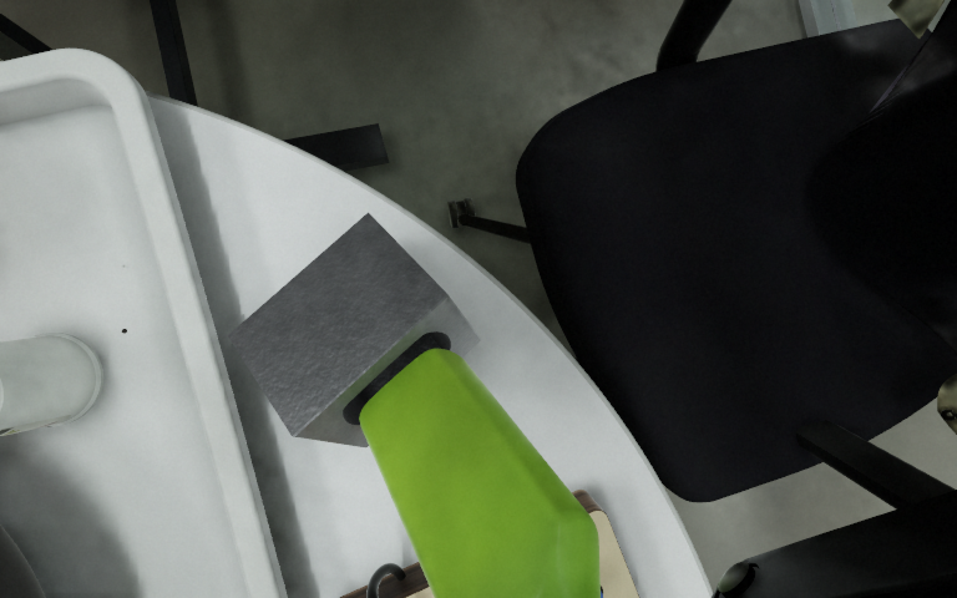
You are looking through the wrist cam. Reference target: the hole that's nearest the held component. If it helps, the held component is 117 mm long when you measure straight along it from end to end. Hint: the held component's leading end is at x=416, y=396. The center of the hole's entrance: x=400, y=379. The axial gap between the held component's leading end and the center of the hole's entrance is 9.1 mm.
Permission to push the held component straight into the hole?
No. Tilt the held component's tail end 5 degrees right and 26 degrees away from the camera, pivoting on its leading end. Then guide it straight in.
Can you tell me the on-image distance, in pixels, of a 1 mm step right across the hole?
2.7
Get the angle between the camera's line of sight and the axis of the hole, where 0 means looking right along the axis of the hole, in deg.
67
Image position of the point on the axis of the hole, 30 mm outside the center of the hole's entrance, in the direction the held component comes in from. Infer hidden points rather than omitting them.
x=449, y=439
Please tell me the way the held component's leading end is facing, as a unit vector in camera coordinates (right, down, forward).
[-0.46, -0.44, 0.77]
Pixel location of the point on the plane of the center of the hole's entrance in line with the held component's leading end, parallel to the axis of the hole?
x=402, y=378
